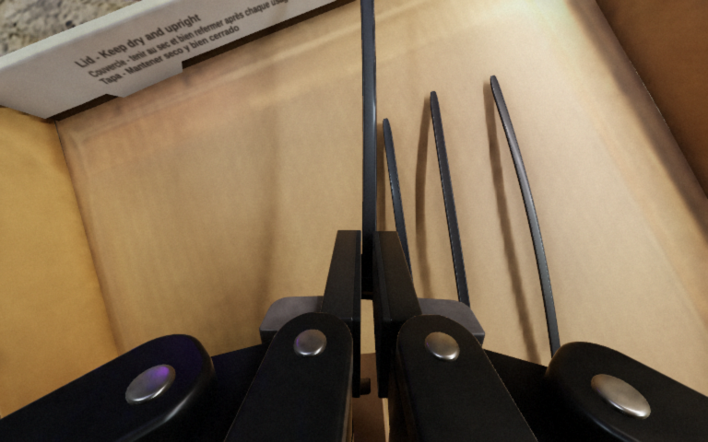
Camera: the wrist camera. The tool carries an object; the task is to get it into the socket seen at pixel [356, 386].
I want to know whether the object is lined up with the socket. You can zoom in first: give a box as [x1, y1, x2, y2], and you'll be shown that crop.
[190, 142, 490, 442]
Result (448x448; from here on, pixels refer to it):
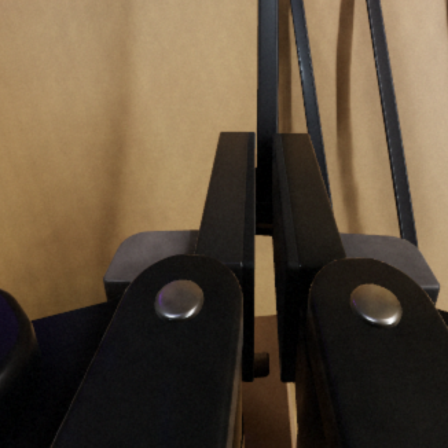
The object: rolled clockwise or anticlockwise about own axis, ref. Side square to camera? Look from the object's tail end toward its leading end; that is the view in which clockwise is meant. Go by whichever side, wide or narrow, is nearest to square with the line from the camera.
Clockwise
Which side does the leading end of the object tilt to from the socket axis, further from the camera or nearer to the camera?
Nearer
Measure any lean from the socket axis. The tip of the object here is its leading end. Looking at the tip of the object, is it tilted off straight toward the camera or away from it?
Toward
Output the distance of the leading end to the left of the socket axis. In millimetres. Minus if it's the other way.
-7.2
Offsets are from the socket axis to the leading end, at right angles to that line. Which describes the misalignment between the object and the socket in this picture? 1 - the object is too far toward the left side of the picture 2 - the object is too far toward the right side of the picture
2
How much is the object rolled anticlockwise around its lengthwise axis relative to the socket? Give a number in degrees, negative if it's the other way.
-10
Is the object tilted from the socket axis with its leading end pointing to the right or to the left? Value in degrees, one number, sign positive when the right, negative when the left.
-6
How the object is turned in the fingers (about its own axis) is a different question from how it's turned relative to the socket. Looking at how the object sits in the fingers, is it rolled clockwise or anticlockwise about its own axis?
Clockwise
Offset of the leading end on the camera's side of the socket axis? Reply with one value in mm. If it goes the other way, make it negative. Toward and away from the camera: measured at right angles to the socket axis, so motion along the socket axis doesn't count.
-0.2
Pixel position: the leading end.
x=265, y=234
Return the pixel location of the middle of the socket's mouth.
x=248, y=365
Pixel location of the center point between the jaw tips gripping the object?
x=263, y=176
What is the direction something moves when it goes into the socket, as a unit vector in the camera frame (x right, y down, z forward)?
[0.12, 0.99, 0.11]
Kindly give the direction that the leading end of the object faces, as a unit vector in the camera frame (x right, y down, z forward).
[0.02, 1.00, -0.04]
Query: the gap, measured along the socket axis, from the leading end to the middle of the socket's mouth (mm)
28.9 mm
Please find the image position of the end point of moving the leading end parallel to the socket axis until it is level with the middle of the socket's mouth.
x=281, y=359
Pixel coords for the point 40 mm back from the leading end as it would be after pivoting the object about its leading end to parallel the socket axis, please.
x=242, y=42
